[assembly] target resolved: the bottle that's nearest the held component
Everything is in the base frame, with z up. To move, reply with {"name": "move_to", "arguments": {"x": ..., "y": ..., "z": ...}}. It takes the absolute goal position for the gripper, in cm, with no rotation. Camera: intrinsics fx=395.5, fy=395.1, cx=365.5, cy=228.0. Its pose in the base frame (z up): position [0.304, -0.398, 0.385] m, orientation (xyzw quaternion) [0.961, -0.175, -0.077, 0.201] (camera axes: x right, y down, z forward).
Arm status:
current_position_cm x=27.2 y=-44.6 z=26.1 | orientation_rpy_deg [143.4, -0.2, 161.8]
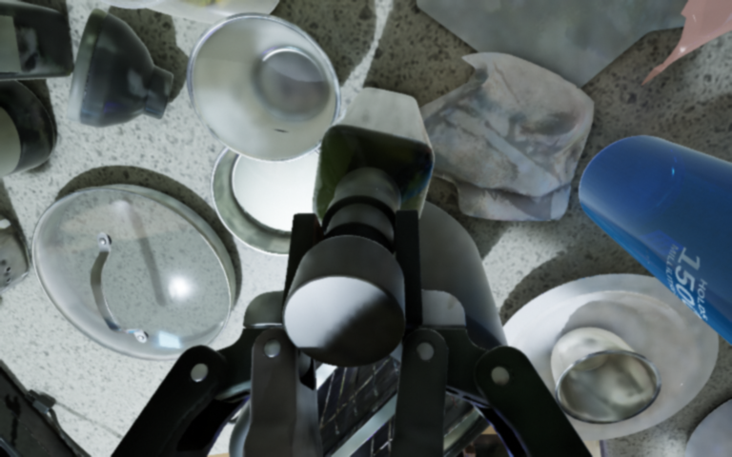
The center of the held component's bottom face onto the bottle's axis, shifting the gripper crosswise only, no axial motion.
{"name": "move_to", "arguments": {"x": 27.0, "y": -44.9, "z": 26.1}}
